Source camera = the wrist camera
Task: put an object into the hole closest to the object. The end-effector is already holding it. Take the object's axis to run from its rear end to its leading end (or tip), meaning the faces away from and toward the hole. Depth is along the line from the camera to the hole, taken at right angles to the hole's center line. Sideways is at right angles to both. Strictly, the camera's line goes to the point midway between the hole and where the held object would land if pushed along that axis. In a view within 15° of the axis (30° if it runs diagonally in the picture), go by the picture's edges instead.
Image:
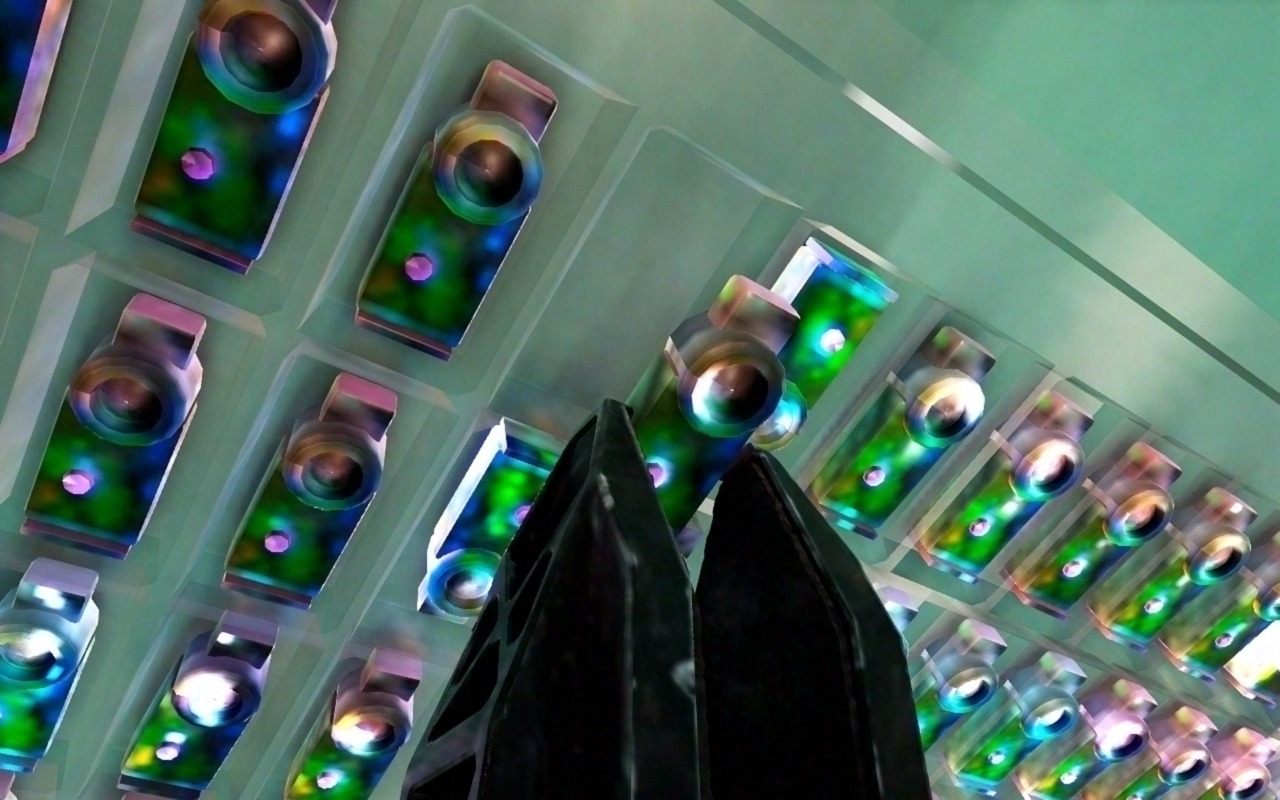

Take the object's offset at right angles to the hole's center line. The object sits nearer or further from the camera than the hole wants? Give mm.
Further, 7.7 mm.

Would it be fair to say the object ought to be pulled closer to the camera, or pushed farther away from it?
pulled

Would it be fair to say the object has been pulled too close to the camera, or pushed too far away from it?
pushed
